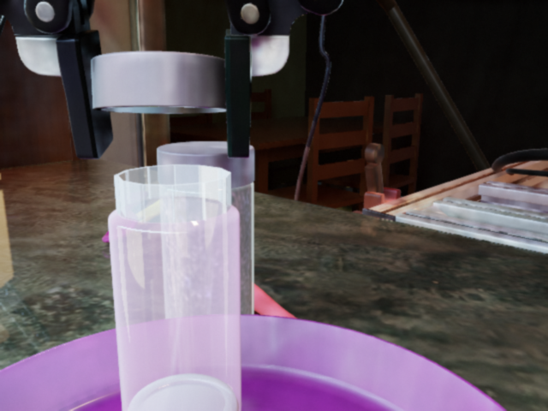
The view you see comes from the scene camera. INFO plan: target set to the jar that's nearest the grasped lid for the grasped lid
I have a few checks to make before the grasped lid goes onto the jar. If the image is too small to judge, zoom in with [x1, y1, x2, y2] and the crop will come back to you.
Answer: [40, 50, 280, 290]
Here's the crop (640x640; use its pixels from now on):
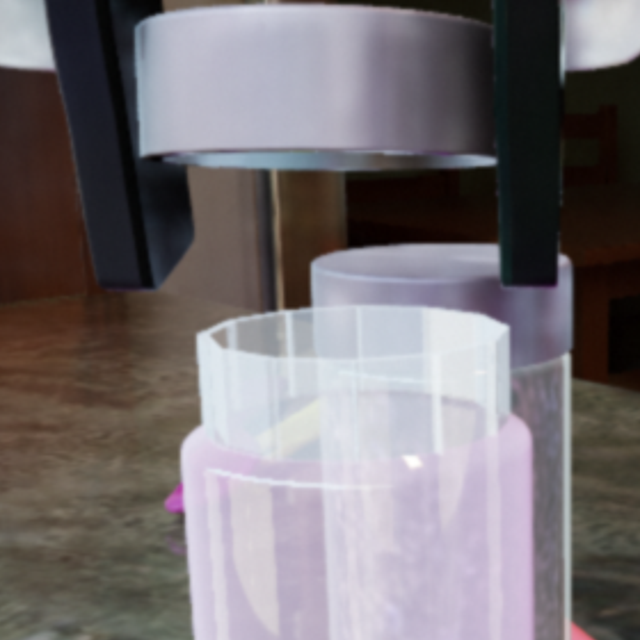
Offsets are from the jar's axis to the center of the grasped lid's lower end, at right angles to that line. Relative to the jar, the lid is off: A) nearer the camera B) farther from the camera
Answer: B
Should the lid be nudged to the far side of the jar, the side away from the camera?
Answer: No
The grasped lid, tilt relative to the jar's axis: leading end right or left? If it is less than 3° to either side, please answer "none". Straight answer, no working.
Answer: none
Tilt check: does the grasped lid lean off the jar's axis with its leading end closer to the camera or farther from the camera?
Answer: closer
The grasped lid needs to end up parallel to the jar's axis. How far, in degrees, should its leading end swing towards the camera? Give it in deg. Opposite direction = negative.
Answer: -6.6
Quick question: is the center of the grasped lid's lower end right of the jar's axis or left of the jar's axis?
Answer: left
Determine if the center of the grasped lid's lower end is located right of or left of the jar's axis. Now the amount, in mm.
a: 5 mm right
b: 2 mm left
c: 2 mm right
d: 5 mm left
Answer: b
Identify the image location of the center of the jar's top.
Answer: [355, 330]
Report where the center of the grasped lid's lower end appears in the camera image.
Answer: [330, 161]
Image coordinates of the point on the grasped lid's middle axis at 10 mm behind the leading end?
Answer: [328, 76]
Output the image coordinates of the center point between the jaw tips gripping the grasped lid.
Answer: [345, 275]
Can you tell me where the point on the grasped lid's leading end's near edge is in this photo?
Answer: [329, 150]
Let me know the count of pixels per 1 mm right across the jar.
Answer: 8.4
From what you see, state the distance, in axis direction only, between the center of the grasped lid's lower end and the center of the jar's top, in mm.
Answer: 20
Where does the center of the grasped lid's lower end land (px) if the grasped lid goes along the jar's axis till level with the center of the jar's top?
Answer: [338, 326]
